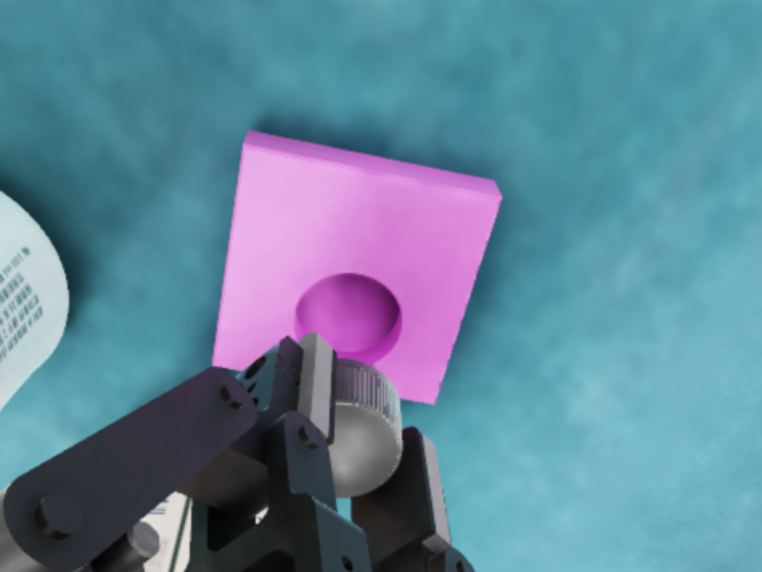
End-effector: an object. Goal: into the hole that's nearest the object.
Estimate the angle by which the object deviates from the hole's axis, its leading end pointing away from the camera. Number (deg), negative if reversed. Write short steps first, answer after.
If it were straight, the object would be seen about 34° from end-on
It's seen about 37° from end-on
Its tail end leans 37 - 34 = 3° farther from the camera, so its leading end points closer to the camera
=> -3
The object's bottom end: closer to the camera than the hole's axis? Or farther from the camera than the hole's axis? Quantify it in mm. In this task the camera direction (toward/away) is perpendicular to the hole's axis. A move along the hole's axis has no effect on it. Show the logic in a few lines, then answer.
Leading end at [339, 408], hole at [347, 323]
Gap along the axis ≈ 39.3 mm
Pushed straight in, it lands at [339, 331]
Its miss has a component of 8.6 px farther from the camera
Scale that way ≈ 3.07 px/mm
Offset = 8.6 / 3.07 = 2.8 mm
=> Farther, 2.8 mm
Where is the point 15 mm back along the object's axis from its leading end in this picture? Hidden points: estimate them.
[337, 447]
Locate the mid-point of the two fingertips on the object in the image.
[343, 424]
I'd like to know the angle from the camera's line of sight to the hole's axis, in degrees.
28°
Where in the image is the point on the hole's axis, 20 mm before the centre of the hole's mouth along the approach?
[348, 358]
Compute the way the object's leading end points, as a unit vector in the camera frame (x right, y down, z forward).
[0.03, -0.57, 0.82]
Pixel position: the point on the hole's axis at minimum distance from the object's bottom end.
[349, 398]
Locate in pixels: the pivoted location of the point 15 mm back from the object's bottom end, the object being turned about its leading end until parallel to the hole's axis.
[339, 445]
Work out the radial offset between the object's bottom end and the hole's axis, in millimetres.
3.8 mm
